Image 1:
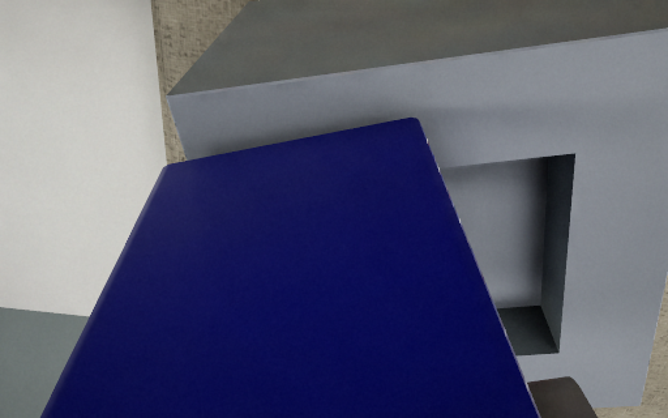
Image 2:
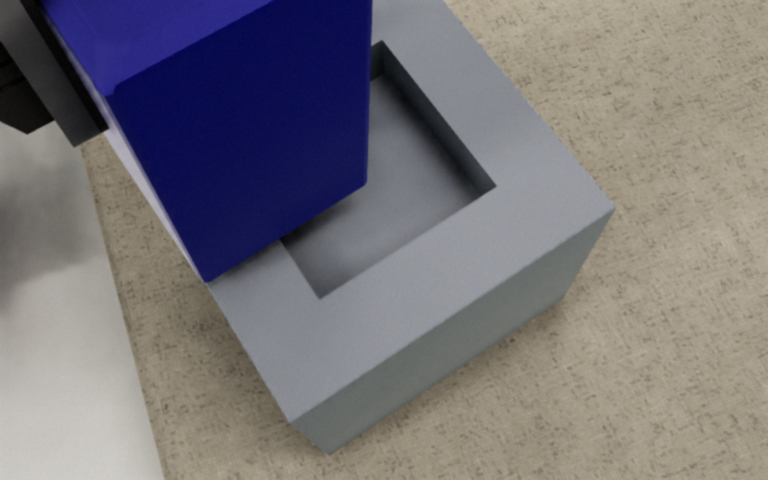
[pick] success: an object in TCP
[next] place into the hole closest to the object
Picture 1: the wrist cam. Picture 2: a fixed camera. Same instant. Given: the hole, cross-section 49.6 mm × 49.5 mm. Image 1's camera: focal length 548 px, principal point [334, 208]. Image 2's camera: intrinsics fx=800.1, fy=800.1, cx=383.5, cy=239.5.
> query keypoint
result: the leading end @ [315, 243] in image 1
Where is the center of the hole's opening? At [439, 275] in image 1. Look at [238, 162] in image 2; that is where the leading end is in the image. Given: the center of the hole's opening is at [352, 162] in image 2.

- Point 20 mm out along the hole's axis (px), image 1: [452, 349]
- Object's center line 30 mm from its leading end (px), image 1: [315, 367]
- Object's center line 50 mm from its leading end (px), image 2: [199, 31]
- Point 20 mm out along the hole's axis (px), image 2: [344, 121]
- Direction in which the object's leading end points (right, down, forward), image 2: [-0.03, 0.37, 0.93]
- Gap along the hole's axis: 4 mm
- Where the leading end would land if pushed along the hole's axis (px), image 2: [241, 169]
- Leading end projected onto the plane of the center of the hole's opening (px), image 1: [316, 231]

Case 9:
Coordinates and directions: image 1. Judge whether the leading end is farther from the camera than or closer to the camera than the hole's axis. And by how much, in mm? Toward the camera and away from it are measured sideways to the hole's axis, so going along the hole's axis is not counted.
Closer, 11 mm

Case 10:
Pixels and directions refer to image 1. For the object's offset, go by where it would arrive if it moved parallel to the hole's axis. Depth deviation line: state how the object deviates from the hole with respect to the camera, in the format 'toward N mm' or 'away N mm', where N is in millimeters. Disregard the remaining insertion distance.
toward 11 mm

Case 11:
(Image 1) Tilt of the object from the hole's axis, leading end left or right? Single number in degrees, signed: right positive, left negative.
-5

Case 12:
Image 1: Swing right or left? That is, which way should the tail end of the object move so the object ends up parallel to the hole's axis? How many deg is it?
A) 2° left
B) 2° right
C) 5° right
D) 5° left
D

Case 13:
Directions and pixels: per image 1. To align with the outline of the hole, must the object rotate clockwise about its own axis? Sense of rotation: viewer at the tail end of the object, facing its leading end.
Yes
